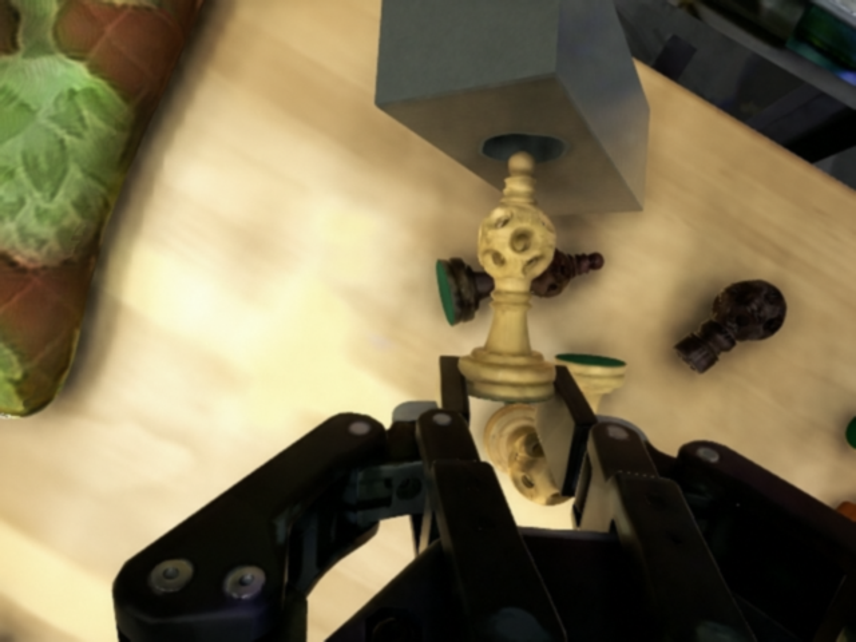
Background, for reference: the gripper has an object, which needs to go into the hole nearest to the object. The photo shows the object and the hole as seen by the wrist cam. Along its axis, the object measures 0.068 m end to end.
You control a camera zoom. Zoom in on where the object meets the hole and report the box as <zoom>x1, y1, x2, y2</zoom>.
<zoom>330, 70, 760, 500</zoom>
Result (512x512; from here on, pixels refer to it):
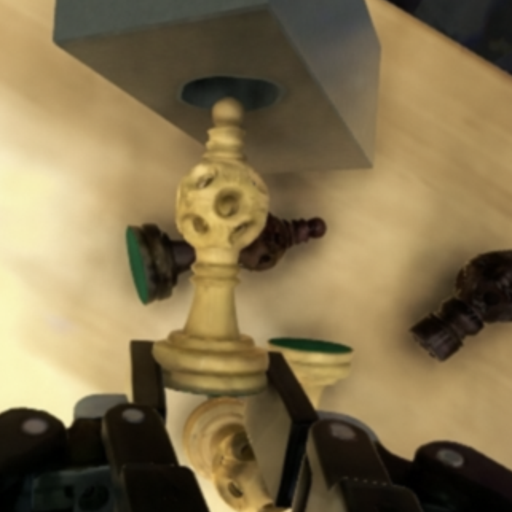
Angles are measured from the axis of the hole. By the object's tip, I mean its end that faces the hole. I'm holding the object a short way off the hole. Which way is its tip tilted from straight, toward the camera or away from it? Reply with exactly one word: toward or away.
toward
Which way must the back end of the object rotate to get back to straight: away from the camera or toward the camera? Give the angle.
Toward the camera, 5°
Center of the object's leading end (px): (229, 98)
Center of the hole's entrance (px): (229, 94)
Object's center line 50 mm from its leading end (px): (215, 309)
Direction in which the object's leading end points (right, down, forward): [0.06, -1.00, -0.07]
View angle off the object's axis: 76°
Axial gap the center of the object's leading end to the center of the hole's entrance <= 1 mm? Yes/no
Yes
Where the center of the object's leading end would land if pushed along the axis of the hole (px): (229, 94)
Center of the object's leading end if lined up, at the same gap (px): (229, 98)
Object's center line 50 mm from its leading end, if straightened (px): (214, 309)
